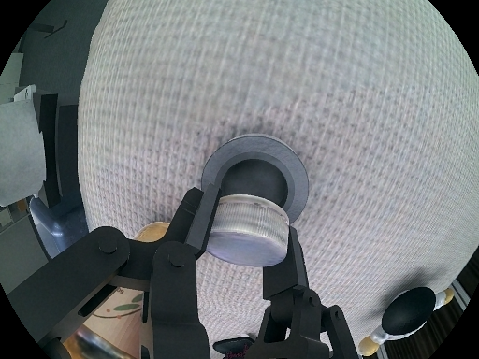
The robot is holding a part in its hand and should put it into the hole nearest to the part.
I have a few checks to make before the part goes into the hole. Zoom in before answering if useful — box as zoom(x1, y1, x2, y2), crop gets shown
zoom(170, 130, 320, 280)
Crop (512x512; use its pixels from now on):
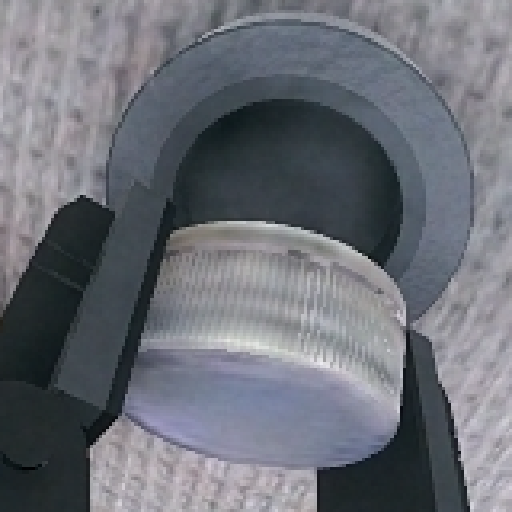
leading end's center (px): (267, 310)
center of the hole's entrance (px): (286, 213)
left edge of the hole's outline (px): (172, 193)
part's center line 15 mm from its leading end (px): (248, 404)
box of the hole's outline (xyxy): [172, 99, 402, 312]
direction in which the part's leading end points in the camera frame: [0.19, -0.69, 0.69]
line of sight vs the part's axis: 58°
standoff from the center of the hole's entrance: 26.0 mm
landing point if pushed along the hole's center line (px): (281, 233)

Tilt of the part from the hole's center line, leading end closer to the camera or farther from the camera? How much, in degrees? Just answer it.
closer, 25°

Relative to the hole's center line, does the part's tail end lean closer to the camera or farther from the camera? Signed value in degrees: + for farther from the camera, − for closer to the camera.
25

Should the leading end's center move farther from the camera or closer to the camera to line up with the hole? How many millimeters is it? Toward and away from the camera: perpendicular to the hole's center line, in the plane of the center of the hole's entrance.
closer, 4.2 mm

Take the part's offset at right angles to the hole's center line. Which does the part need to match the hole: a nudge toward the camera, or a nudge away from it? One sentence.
It needs a nudge toward the camera.
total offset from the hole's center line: 4.2 mm
